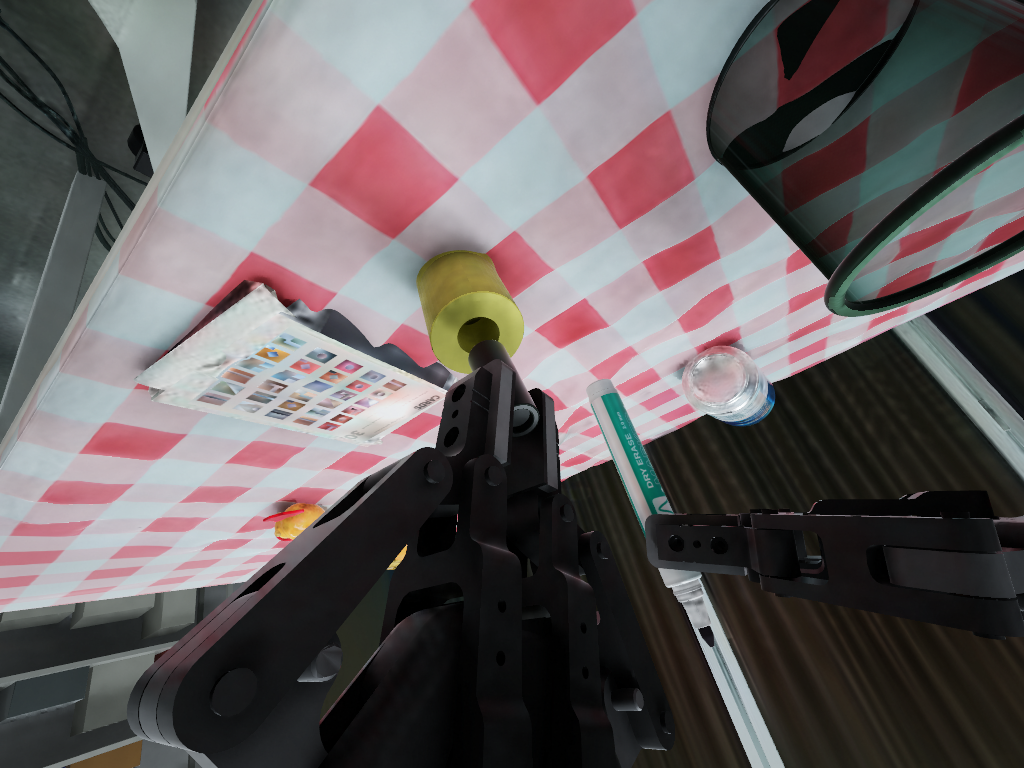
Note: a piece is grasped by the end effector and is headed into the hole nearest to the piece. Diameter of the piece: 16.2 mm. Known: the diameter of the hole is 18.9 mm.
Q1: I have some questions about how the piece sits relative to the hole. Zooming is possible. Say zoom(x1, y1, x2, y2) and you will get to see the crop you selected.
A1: zoom(400, 240, 600, 440)
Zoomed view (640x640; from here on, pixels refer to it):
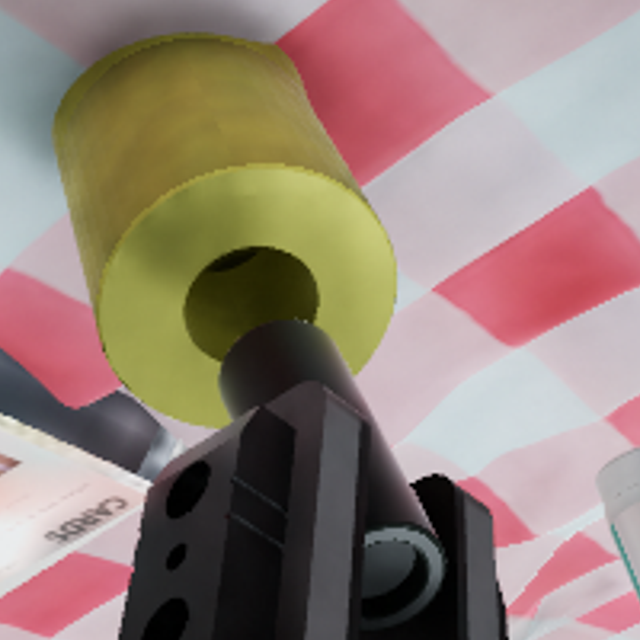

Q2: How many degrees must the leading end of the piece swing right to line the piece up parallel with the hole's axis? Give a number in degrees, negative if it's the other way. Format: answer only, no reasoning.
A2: 2

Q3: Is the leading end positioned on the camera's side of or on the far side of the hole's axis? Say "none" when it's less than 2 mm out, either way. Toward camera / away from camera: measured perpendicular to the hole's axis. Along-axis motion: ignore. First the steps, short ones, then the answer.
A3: Leading end at (280, 375), hole at (252, 307)
Gap along the axis ≈ 17.2 mm
Pushed straight in, it lands at (251, 305)
Its miss has a component of 2.7 px towards the camera
Scale that way ≈ 6.12 px/mm
Offset = 2.7 / 6.12 = 0.4 mm
Answer: none

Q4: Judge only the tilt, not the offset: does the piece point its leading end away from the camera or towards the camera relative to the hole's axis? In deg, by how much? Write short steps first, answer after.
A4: If it were straight, the piece would be seen about 37° from end-on
It's seen about 32° from end-on
Its rear end leans 37 - 32 = 5° towards the camera, so its leading end points away from the camera
Answer: Away, 5°

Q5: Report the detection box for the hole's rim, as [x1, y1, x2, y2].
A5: [183, 246, 318, 365]

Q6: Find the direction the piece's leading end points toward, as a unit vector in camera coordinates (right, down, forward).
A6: [-0.29, -0.53, 0.80]

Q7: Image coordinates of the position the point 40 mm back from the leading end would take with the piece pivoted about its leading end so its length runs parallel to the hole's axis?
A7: (368, 588)
